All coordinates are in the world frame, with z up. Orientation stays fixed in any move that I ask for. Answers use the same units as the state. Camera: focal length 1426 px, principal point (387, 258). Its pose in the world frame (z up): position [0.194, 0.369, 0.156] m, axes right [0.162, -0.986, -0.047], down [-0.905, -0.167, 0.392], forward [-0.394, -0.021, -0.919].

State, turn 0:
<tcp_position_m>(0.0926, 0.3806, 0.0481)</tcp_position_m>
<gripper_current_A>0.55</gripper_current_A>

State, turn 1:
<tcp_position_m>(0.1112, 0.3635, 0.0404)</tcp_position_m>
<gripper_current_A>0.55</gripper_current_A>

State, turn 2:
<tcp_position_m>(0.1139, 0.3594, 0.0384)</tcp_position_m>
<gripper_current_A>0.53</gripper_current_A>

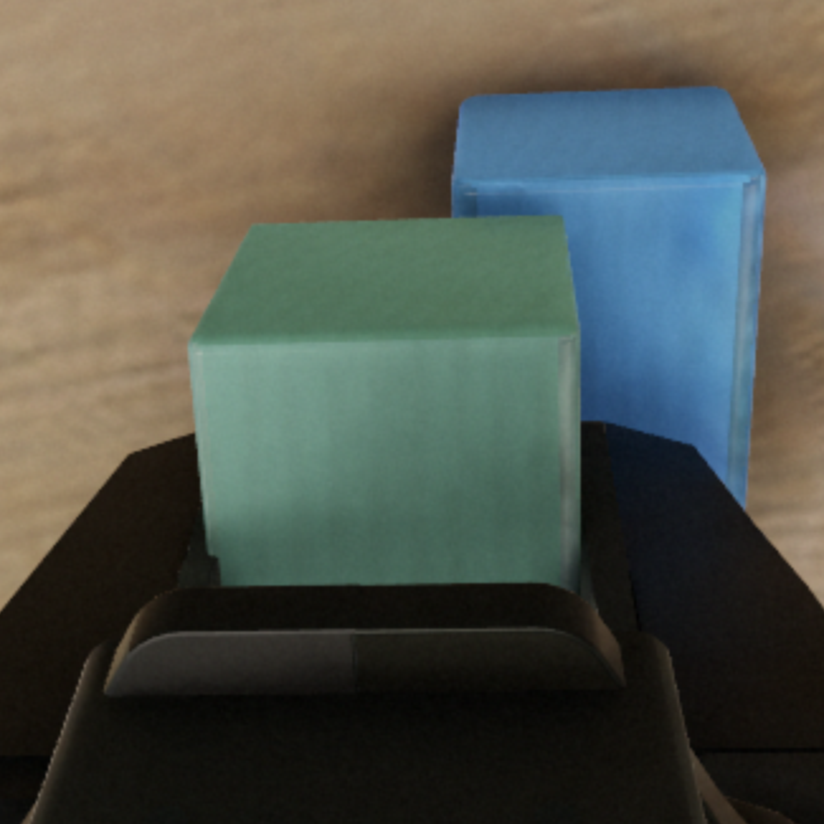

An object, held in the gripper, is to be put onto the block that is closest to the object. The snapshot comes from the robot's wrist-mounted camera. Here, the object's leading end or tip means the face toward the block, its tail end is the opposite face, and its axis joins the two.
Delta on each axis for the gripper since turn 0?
(0.0213, -0.0212, -0.0097)
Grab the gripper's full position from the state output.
(0.1139, 0.3594, 0.0384)
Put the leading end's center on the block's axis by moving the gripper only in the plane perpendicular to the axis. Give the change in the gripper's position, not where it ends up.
(0.0078, -0.0180, 0.0000)
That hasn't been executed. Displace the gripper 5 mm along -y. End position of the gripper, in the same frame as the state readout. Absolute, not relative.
(0.1139, 0.3544, 0.0384)
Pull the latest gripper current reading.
0.53 A
